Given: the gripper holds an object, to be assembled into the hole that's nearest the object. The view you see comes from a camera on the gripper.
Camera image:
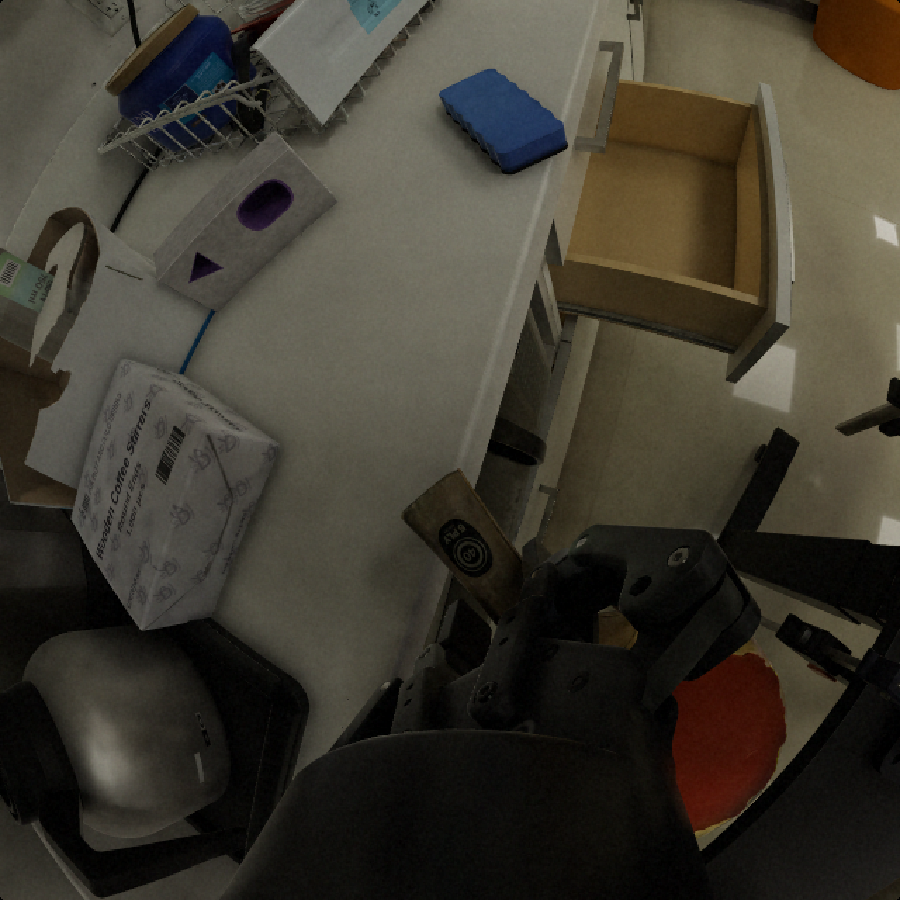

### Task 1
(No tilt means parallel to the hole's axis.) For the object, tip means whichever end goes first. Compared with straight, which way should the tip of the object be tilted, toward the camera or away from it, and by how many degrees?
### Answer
Away from the camera, 7.5°
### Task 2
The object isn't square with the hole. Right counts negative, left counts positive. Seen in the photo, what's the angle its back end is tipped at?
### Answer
-5.6°
